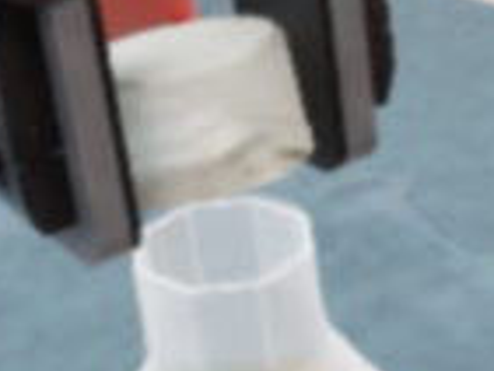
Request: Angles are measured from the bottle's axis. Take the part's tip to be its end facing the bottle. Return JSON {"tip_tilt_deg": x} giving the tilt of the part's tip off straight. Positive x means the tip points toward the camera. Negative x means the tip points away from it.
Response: {"tip_tilt_deg": 9.6}

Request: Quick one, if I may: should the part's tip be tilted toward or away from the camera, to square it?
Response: Away

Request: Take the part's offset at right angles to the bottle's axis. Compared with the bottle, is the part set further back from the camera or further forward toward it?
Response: Further back

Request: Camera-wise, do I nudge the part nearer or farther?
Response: nearer

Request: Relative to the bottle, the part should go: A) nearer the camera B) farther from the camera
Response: A

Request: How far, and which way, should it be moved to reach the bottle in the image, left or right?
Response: 1 mm right

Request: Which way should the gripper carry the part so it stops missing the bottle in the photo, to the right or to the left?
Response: It should carry it to the right.

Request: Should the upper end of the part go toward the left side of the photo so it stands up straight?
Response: No

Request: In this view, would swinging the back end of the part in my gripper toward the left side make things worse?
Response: Yes

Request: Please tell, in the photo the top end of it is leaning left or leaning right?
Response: left
